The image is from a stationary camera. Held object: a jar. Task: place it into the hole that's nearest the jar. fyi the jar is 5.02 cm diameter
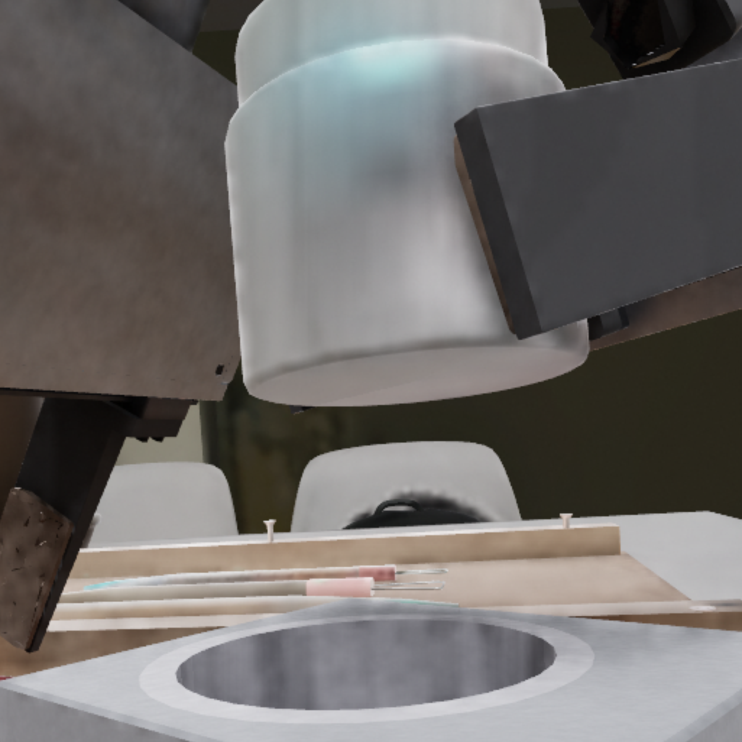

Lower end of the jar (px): [414, 381]
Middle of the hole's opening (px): [364, 655]
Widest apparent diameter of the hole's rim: 380 px
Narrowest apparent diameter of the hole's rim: 89 px
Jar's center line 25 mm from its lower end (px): [400, 214]
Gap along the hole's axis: 38.6 mm
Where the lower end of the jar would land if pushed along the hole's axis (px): [428, 637]
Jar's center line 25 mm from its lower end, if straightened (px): [404, 210]
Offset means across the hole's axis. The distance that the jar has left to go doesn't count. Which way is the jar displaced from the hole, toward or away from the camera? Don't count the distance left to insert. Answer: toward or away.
away
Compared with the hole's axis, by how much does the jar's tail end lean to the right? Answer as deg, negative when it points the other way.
-1
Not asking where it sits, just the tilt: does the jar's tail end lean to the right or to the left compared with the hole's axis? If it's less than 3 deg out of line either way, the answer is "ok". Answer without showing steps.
ok
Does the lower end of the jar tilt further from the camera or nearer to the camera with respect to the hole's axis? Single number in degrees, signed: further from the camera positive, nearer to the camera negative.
-4
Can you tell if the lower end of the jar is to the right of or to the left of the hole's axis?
Right
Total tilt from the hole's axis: 4 deg
